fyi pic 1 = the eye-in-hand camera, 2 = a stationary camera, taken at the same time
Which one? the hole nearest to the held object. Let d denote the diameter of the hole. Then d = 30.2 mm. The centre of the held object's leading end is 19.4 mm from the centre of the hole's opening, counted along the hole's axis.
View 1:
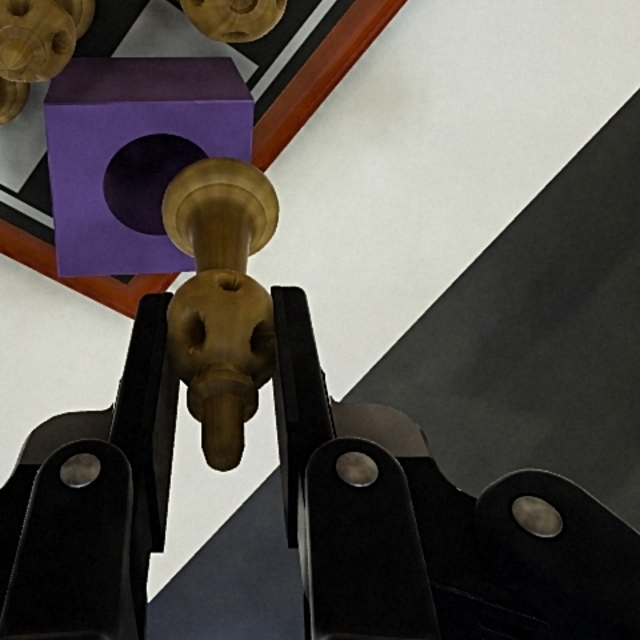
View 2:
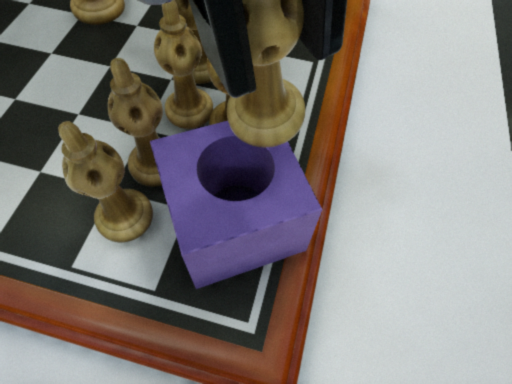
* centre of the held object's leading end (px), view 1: [220, 204]
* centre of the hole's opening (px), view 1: [160, 186]
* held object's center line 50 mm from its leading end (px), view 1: [222, 366]
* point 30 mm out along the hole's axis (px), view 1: [166, 247]
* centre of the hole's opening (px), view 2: [235, 166]
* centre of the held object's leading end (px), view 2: [266, 115]
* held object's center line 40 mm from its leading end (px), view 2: [259, 24]
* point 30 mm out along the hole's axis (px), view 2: [233, 114]
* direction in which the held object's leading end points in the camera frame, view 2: [0.07, 0.39, 0.92]
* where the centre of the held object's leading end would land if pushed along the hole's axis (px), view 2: [263, 148]
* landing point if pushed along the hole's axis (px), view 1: [210, 169]
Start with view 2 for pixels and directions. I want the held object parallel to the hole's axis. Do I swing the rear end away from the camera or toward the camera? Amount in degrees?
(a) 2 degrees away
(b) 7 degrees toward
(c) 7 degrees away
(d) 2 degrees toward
c
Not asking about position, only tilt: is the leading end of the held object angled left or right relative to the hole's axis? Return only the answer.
right
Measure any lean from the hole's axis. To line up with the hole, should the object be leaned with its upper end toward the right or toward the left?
Its upper end should be leaned toward the right.
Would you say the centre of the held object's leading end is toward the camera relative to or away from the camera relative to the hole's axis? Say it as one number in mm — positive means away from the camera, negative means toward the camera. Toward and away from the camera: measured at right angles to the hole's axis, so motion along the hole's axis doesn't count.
9
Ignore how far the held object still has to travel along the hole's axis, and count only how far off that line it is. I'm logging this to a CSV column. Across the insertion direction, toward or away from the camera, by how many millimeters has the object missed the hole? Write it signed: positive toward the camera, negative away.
-9
